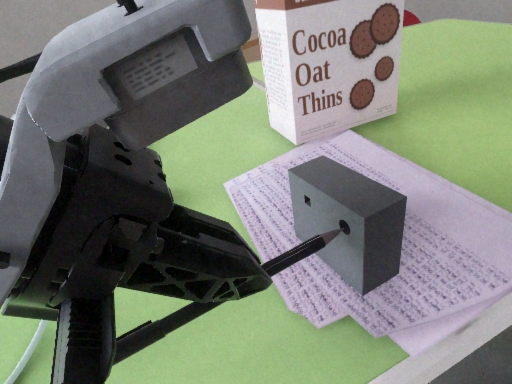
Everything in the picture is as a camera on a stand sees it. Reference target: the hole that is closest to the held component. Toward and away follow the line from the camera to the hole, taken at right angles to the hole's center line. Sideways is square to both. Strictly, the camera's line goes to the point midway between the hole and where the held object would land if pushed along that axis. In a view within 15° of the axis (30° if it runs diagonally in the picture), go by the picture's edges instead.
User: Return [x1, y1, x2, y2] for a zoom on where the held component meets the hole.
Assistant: [280, 190, 380, 290]
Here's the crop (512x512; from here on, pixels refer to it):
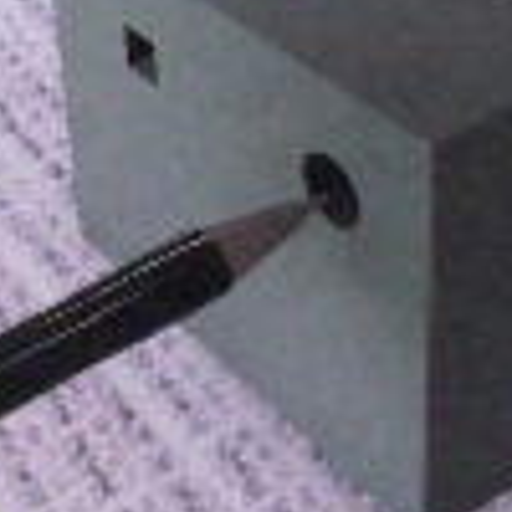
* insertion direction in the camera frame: [0.87, -0.36, 0.33]
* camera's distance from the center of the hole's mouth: 19.1 cm
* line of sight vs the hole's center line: 59.4 deg
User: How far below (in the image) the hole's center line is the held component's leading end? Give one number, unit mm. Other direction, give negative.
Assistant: 0.4
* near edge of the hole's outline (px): (351, 180)
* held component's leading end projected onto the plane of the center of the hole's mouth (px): (332, 194)
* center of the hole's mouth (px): (331, 190)
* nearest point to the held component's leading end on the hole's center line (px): (325, 193)
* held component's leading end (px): (326, 196)
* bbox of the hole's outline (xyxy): [302, 151, 360, 229]
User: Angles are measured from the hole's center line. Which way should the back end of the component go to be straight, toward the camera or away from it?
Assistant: Toward the camera, by 2.8°.
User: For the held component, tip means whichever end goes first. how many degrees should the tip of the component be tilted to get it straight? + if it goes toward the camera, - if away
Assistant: -2.8°
